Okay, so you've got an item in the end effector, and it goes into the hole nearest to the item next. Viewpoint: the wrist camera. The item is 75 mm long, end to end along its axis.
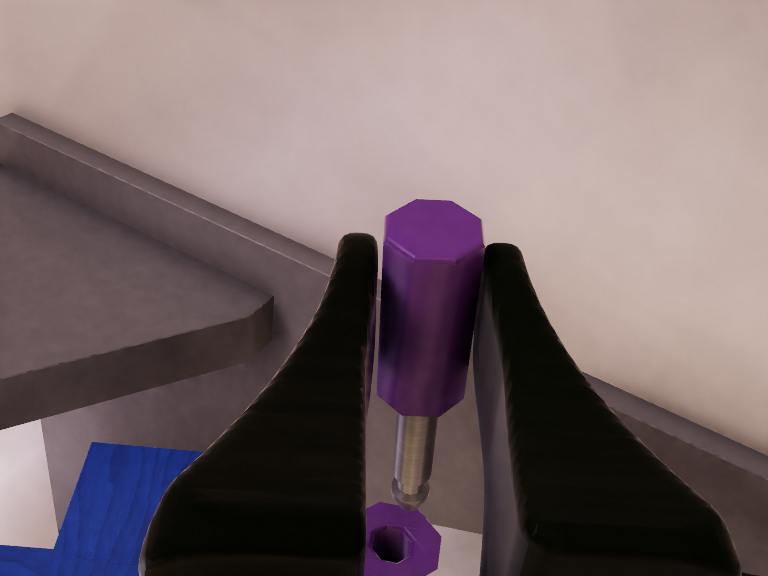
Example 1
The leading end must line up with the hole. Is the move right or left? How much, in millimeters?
2 mm left
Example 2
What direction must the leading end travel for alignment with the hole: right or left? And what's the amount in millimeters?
2 mm left
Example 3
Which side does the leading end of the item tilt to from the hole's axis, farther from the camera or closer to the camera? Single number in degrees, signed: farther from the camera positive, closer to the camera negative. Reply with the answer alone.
7
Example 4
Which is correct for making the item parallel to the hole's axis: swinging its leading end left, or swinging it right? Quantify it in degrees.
3° left
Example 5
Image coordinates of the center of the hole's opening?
(392, 543)
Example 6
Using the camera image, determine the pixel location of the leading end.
(409, 503)
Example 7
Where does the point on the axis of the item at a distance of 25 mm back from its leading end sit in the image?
(415, 429)
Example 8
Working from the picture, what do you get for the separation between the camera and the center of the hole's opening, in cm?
21.0 cm
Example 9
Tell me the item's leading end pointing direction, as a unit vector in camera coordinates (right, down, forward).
[-0.04, 0.74, 0.67]
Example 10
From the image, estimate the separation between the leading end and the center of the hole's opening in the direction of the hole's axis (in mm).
14
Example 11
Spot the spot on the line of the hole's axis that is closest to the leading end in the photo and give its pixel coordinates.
(399, 502)
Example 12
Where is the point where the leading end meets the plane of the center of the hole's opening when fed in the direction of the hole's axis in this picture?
(400, 545)
